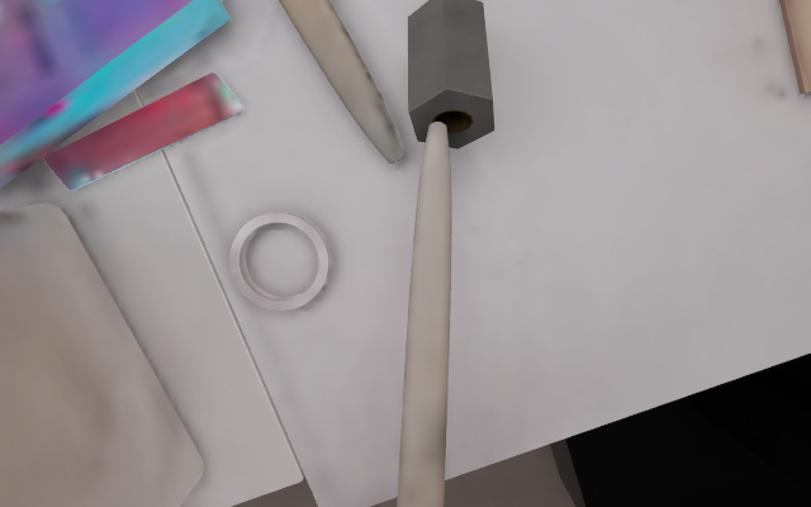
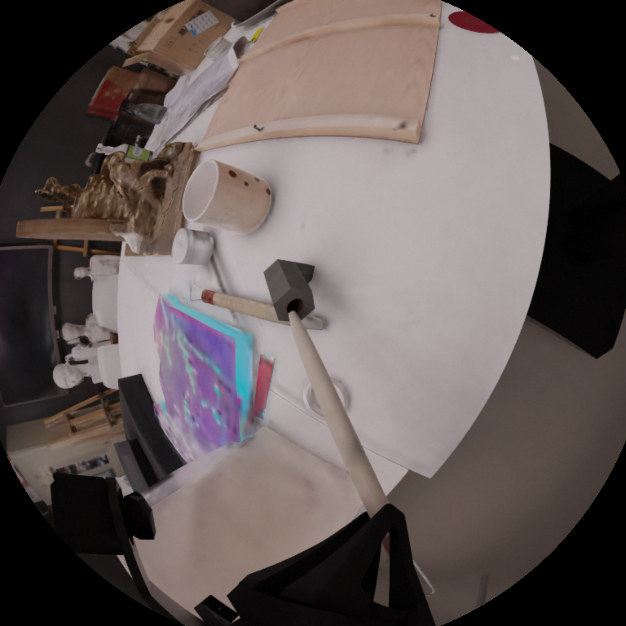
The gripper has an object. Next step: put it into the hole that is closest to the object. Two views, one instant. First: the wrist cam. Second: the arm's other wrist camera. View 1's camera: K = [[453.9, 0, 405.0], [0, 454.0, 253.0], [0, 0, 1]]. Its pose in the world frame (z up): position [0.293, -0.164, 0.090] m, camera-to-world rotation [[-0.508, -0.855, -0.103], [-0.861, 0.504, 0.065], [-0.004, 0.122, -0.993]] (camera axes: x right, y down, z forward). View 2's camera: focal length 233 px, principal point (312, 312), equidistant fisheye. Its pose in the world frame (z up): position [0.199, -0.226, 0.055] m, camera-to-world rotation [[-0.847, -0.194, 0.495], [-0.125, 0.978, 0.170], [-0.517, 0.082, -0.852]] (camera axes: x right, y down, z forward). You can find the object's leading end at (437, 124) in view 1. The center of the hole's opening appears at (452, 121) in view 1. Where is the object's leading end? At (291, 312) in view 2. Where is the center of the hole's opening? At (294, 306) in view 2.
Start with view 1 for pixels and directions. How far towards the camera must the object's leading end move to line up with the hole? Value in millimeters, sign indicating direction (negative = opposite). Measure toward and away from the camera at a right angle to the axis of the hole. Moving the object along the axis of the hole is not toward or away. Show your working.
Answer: View 1: leading end at (437, 124), hole at (452, 121)
View 2: leading end at (291, 312), hole at (294, 306)
Let g be the gap along the axis, d the offset away from view 1's camera, and s the offset to the right in view 1
s ≈ -6.2 mm
In view 1 it looks 0.4 mm out along the axis: 0.77 g + 0.63 d + 0.01 s = 0.4
In view 2 it looks -4.8 mm across the axis (right is positive): 0.72 d + 0.69 s = -4.8
Solving: g = 1.2 mm, d = -0.7 mm
=> -0.7
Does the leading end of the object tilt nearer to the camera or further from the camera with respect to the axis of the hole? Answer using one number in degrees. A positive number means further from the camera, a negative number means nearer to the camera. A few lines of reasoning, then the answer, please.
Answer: If it were straight, the object would be seen about 51° from end-on
It's seen about 55° from end-on
Its rear end leans 55 - 51 = 4° further from the camera, so its leading end points nearer to the camera
=> -4
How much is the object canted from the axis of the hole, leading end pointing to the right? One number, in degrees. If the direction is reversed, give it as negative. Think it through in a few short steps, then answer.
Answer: Leading end at (437, 124)
50 mm back along its center line: (433, 236)
If it were straight, that would be at (441, 231)
The difference has a component of 9.3 px to the left
At about 2.65 px/mm, that's 9.3 / 2.65 = 3.5 mm
Its rear end leans asin(3.5 / 50) = 4° that way, so its leading end points to the right
=> 4
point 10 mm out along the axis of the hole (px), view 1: (453, 141)
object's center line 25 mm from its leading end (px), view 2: (300, 334)
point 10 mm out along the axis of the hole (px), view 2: (298, 313)
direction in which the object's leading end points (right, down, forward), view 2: [-0.34, -0.68, 0.65]
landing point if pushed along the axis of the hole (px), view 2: (291, 312)
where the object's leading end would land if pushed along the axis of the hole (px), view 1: (437, 121)
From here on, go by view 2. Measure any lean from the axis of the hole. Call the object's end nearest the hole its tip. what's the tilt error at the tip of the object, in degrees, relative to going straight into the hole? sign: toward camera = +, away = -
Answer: +6°
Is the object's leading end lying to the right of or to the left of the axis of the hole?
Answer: left
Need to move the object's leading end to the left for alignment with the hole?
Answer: no
